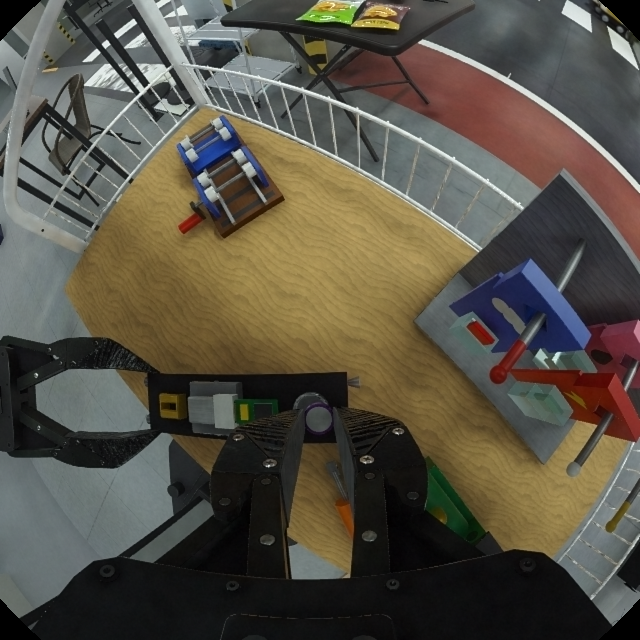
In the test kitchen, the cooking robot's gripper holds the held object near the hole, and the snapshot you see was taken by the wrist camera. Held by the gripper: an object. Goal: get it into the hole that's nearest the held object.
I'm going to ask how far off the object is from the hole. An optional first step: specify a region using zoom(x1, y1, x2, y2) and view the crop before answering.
zoom(280, 360, 380, 460)
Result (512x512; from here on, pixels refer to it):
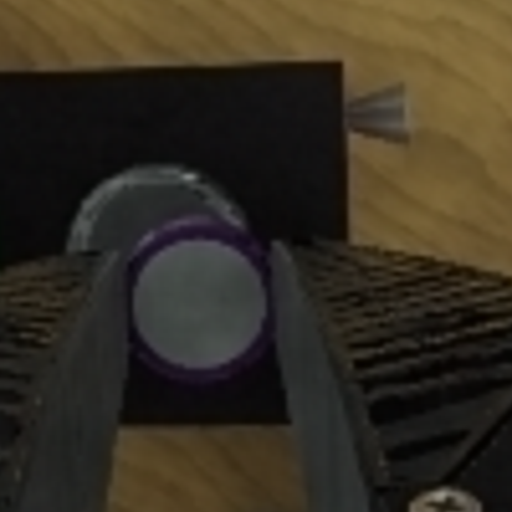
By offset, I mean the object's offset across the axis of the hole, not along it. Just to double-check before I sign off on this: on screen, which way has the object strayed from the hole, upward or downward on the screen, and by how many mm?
Downward, 1.9 mm
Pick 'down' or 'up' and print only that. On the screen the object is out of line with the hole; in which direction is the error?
down
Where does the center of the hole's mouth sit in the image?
[156, 259]
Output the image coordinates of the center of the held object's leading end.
[199, 291]
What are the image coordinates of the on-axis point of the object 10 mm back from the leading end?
[199, 304]
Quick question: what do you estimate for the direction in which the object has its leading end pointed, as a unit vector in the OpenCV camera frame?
[0.01, 0.19, 0.98]
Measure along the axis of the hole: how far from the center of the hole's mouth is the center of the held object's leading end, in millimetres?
Hard to tell from nearly end-on: about 0 to 19 mm. A side view would help.
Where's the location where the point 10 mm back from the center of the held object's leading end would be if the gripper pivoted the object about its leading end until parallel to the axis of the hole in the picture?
[189, 308]
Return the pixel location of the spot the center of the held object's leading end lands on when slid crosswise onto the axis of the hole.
[142, 274]
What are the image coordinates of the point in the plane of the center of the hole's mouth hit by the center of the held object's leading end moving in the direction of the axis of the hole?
[210, 275]
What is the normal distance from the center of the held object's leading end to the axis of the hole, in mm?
7.0 mm
